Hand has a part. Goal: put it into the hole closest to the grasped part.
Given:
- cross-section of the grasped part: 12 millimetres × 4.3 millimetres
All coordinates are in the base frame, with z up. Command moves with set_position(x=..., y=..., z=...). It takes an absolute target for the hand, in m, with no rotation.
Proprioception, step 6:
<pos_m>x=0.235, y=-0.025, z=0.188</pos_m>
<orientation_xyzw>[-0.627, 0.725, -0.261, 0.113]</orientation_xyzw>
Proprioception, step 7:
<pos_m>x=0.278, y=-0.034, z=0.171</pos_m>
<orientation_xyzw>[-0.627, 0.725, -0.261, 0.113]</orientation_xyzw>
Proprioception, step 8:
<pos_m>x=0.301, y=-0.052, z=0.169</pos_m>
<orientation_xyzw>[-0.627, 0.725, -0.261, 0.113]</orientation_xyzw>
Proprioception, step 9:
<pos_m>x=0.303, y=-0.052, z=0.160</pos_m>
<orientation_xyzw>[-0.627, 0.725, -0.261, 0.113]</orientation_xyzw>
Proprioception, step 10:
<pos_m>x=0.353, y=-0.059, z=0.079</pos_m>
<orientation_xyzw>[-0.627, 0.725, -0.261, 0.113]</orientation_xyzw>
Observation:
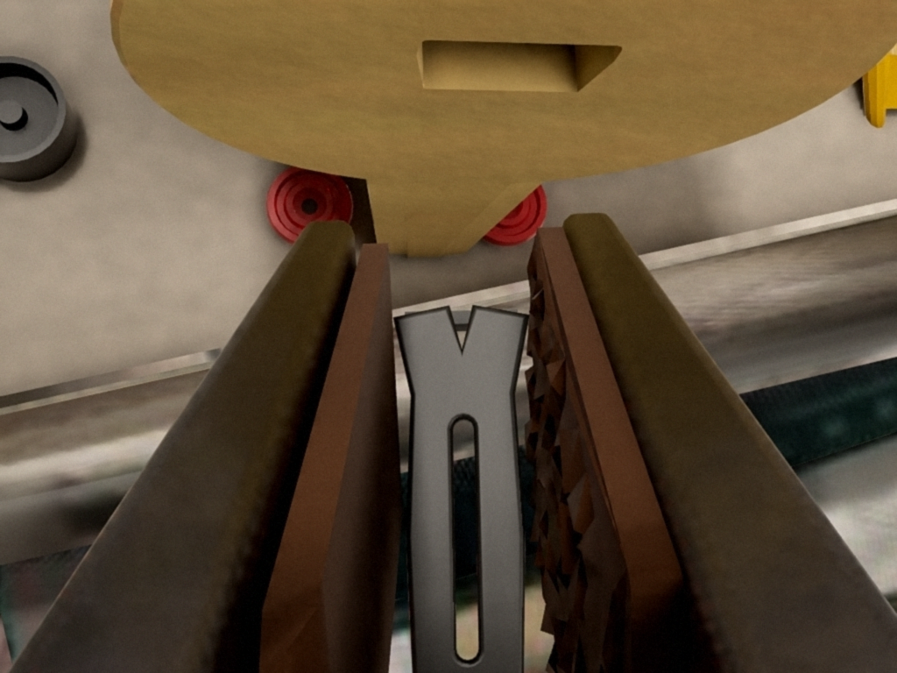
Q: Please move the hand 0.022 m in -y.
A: set_position(x=0.353, y=-0.081, z=0.079)
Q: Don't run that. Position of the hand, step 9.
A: x=0.303, y=-0.052, z=0.160
